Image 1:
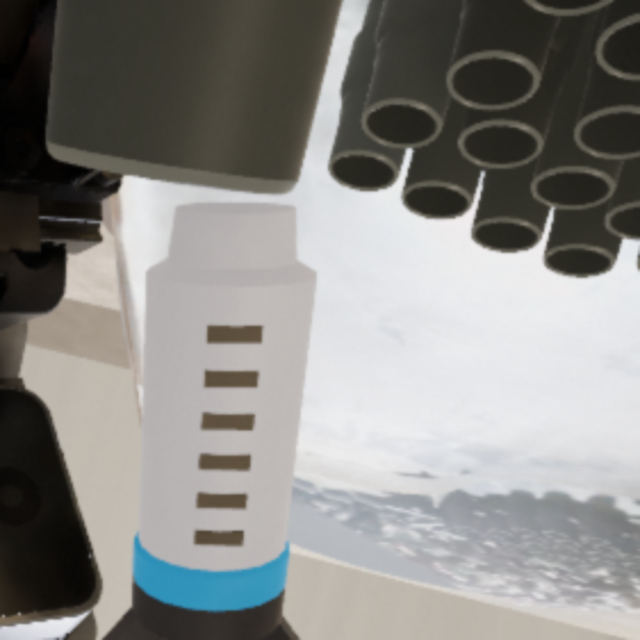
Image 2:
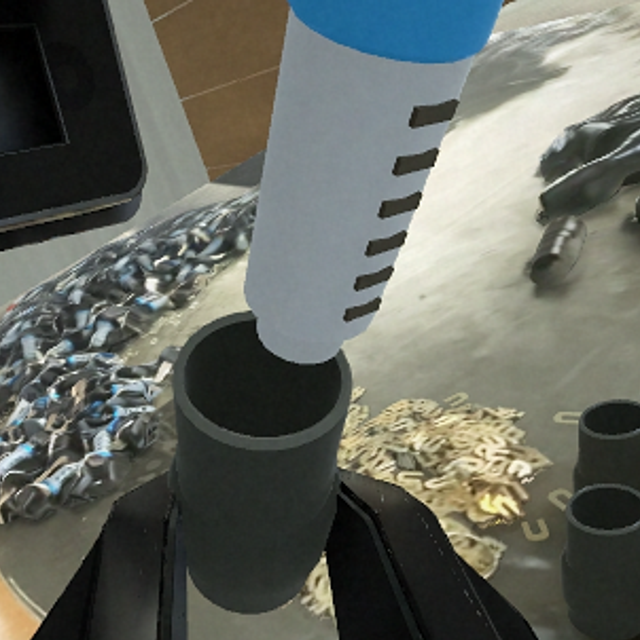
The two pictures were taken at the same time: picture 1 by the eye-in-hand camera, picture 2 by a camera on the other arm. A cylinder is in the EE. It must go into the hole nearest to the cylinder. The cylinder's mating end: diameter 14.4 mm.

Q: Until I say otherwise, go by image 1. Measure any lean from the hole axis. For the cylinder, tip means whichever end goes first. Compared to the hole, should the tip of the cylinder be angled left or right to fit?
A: Right.

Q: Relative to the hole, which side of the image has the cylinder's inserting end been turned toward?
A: Left
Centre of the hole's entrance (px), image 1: [169, 172]
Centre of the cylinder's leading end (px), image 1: [235, 207]
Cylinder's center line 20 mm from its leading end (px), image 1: [218, 441]
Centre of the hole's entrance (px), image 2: [262, 371]
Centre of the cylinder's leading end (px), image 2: [299, 334]
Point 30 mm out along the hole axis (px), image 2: [287, 84]
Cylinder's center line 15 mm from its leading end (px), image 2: [333, 210]
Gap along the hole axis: 1.8 mm
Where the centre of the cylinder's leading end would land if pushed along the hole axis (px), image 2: [298, 345]
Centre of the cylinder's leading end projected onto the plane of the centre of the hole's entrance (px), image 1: [240, 183]
